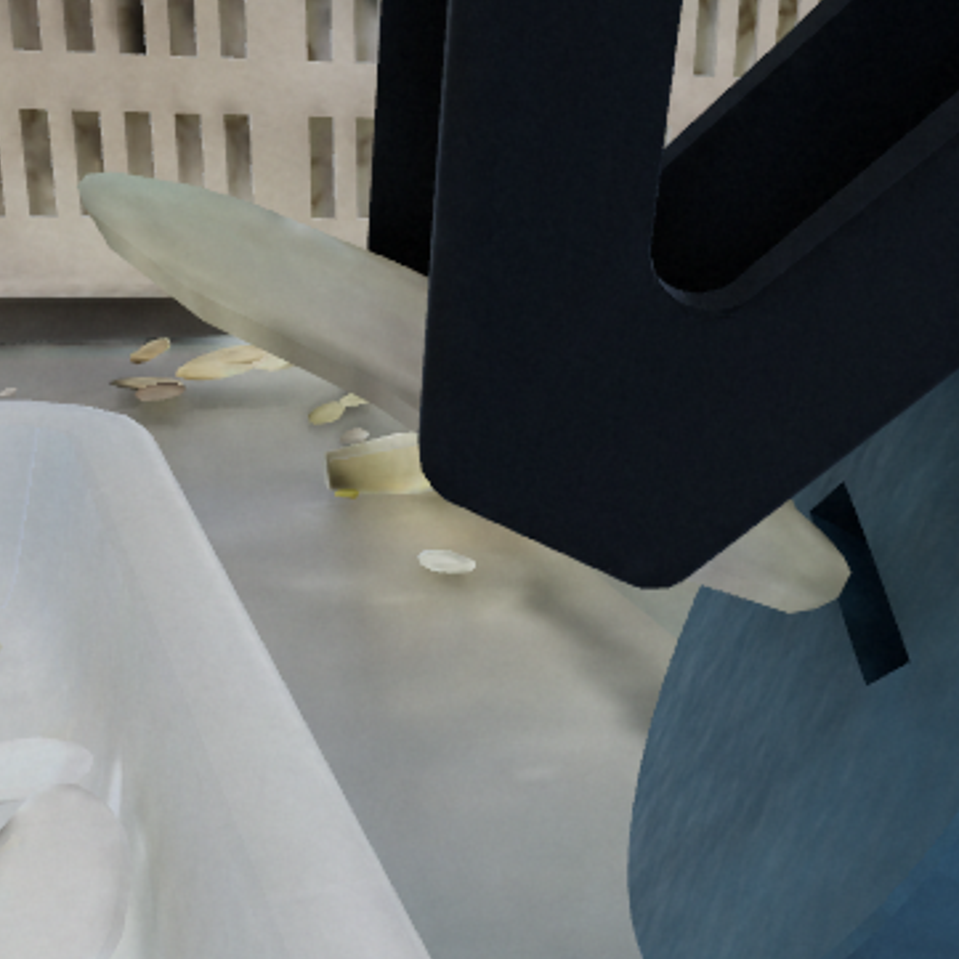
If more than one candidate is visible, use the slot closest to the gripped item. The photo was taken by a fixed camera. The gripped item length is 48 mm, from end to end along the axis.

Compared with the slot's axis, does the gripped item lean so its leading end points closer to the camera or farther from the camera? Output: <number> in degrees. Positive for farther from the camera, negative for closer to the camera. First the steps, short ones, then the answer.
If it were straight, the gripped item would be seen about 69° from end-on
It's seen about 64° from end-on
Its rear end leans 69 - 64 = 5° closer to the camera, so its leading end points farther from the camera
So: 5
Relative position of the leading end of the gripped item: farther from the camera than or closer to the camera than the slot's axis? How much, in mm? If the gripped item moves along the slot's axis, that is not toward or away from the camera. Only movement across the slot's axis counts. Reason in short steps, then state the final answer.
Leading end at (838, 569), slot at (855, 578)
Gap along the axis ≈ 1.3 mm
Pushed straight in, it lands at (855, 578)
Its miss has a component of 0.1 px farther from the camera
Scale that way ≈ 5.81 px/mm
Offset = 0.1 / 5.81 = 0.0 mm
So: 0.0 mm
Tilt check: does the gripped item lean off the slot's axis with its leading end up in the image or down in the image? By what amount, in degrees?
up, 1°
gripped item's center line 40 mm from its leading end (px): (232, 265)
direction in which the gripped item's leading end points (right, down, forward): [0.78, 0.37, 0.51]
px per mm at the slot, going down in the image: 15.6
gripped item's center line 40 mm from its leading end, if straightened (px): (232, 250)
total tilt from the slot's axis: 5°
